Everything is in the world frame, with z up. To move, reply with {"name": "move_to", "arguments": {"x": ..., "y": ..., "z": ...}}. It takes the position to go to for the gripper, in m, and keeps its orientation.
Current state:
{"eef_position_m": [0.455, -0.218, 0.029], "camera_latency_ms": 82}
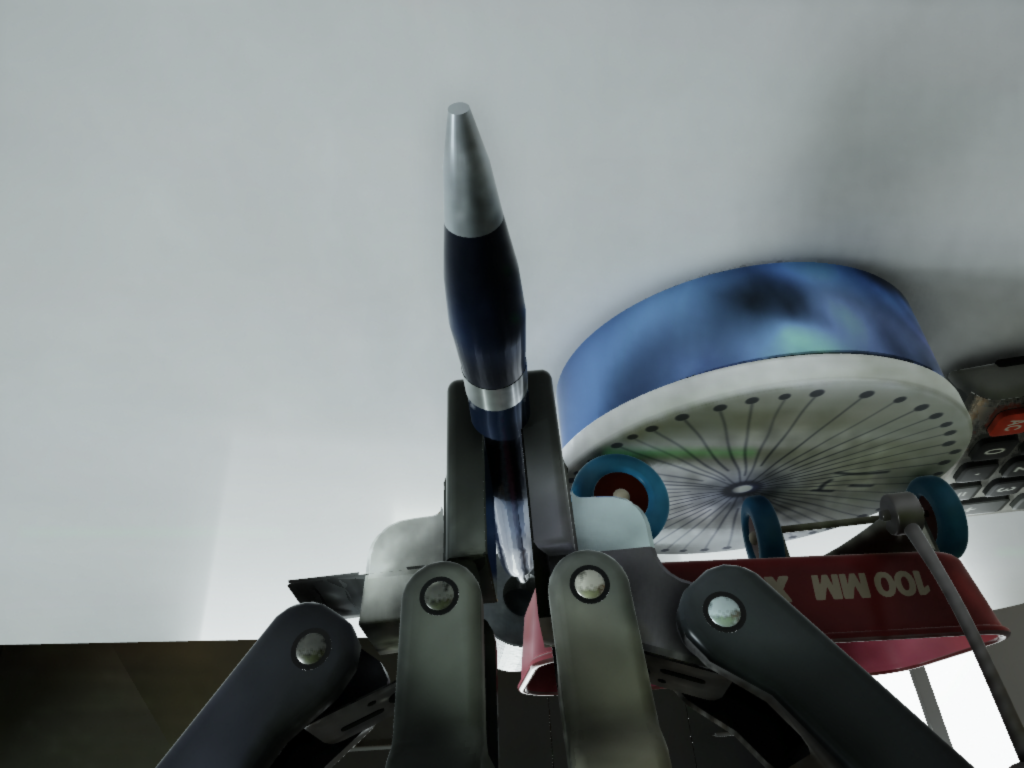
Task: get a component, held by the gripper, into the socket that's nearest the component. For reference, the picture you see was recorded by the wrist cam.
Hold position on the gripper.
{"name": "move_to", "arguments": {"x": 0.455, "y": -0.218, "z": 0.029}}
